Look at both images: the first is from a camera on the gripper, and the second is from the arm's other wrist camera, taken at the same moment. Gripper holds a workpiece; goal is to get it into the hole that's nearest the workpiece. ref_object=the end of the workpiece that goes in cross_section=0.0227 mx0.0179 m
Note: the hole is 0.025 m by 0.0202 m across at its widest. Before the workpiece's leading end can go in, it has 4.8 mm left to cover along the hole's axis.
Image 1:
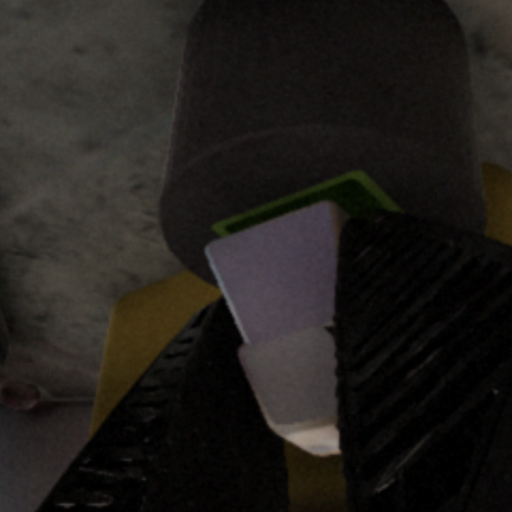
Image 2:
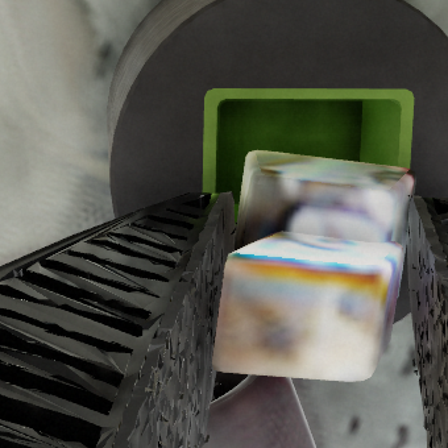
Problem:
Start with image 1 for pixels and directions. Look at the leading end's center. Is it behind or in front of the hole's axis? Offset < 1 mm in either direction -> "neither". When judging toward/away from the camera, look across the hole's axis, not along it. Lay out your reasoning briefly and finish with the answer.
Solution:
Image 1: leading end at [294, 244], hole at [321, 234]
Image 2: leading end at [322, 224], hole at [308, 172]
Let g be the gap along the axis, d the offset away from image 1's camera, and s the offset to the right in image 1
s ≈ -4.2 mm
In image 1 it looks 1.7 mm out along the axis: 0.83 g + 0.55 d + 0.01 s = 1.7
In image 2 it looks -2.8 mm across the axis (right is positive): 0.96 d - 0.27 s = -2.8
Solving: g = 4.8 mm, d = -4.1 mm
Final answer: in front
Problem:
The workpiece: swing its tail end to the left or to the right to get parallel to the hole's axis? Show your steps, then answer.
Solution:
Leading end at [294, 244]
30 mm back along its center line: [313, 433]
If it were straight, that would be at [286, 432]
The difference has a component of 26.1 px to the right
At about 7.43 px/mm, that's 26.1 / 7.43 = 3.5 mm
Its tail end leans asin(3.5 / 30) = 7° that way, so its leading end points to the left
Final answer: left
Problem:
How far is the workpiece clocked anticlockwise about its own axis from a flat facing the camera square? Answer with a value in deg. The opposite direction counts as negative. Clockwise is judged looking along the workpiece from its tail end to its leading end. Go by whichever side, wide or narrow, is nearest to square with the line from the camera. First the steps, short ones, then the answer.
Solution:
Across its leading end, its midline runs from [233, 266] to [359, 221]
Square to the camera, that would run from [223, 251] to [366, 237]
So it's rolled about 25° anticlockwise
Final answer: 25
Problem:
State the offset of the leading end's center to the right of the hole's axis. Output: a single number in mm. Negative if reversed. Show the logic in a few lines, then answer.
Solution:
Leading end at [294, 244], hole at [321, 234]
Gap along the axis ≈ 4.8 mm
Pushed straight in, it lands at [295, 218]
Its miss has a component of 26.0 px to the left
Scale that way ≈ 6.26 px/mm
Offset = 26.0 / 6.26 = 4.2 mm
Final answer: -4.2
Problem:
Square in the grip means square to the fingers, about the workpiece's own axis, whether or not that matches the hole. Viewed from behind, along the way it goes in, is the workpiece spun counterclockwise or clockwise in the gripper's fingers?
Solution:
clockwise
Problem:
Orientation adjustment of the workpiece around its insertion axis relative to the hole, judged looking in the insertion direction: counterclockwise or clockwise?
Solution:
counterclockwise
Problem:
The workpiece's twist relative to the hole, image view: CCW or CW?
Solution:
CW
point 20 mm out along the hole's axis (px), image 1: [319, 346]
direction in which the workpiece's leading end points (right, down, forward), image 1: [-0.09, -0.81, 0.58]
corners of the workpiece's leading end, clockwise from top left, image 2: [247, 147], [414, 167], [394, 298], [229, 281]
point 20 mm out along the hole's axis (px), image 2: [343, 216]
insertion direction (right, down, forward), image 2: [-0.18, -0.19, 0.97]
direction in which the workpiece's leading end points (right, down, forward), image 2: [-0.09, -0.11, 0.99]
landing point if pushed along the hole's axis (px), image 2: [314, 213]
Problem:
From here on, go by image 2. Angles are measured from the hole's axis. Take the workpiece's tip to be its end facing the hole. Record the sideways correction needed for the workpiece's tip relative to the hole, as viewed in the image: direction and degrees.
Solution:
Left, 5°
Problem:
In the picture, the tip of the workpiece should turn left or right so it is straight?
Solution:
left
